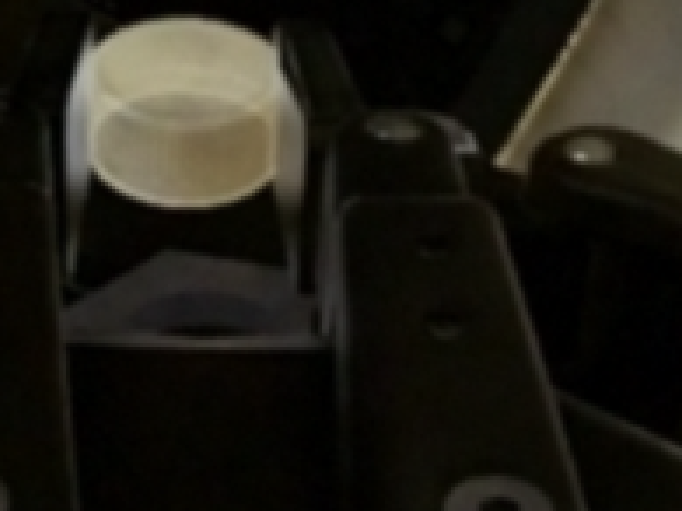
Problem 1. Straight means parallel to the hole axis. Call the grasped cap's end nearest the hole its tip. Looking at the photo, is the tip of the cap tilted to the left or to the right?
To the left.
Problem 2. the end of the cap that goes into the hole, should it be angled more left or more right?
right
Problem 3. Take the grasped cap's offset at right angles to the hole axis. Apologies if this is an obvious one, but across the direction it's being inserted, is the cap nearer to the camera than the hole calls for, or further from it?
further
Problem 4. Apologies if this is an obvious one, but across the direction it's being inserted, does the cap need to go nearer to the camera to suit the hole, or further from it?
nearer
